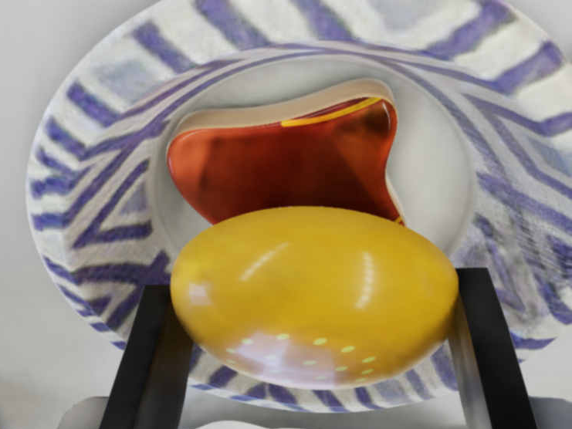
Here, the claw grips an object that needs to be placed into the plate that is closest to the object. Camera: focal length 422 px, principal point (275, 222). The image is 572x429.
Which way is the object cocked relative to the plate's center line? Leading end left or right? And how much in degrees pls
1 degree right
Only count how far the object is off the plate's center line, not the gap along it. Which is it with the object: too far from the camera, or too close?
Too close to the camera, 1.4 mm.
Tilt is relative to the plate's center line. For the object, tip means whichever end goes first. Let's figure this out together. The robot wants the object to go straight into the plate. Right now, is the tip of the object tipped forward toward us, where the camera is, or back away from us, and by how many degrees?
Forward toward us, 7 degrees.
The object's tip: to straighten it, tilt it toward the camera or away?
Away, by 7°.
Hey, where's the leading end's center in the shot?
(310, 299)
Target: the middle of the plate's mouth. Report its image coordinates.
(308, 284)
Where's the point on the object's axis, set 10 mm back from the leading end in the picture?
(309, 334)
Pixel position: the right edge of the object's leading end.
(454, 305)
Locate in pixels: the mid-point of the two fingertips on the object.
(312, 280)
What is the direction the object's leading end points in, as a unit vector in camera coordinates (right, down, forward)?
[0.09, -0.75, 0.66]
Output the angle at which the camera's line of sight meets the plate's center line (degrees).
50
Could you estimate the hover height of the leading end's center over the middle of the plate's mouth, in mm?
6.0
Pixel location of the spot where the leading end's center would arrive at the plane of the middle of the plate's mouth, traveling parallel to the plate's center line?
(311, 281)
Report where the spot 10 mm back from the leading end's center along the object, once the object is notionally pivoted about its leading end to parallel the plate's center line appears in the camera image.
(310, 331)
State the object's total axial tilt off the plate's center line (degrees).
7
